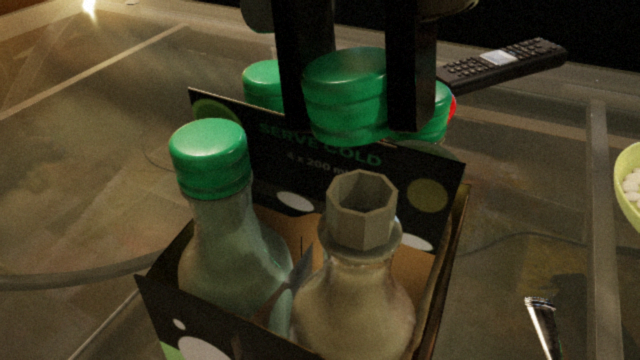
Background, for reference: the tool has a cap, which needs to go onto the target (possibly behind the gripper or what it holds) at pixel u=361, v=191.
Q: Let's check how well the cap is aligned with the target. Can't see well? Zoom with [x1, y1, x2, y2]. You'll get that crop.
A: [270, 60, 480, 270]
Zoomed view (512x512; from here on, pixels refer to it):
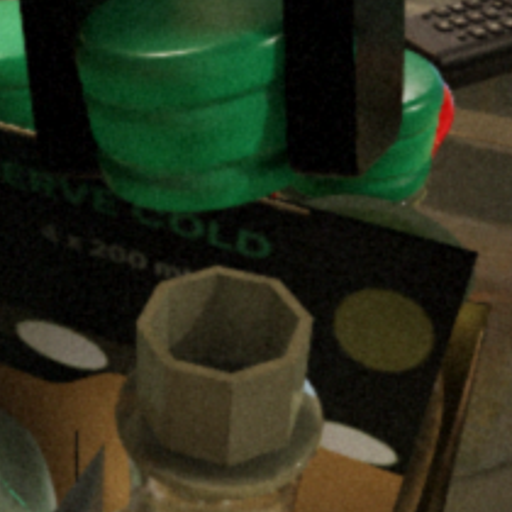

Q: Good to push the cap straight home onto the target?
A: Not yet. Tilt the cap's top 12 degrees to the right and 3 degrees nearer to the camera, pivoting on its leading end. Shift the cap 0.0022 m to the right and 0.0085 m nearer to the camera. Then guide it straight on.
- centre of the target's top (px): (223, 320)
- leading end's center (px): (213, 153)
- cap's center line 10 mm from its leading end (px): (198, 71)
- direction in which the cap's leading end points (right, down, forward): [0.21, 0.80, 0.56]
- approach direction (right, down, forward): [0.01, 0.77, 0.64]
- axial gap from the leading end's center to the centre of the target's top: 0.0172 m
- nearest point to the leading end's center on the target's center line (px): (231, 198)
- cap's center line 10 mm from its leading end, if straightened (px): (217, 73)
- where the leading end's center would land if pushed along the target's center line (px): (207, 273)
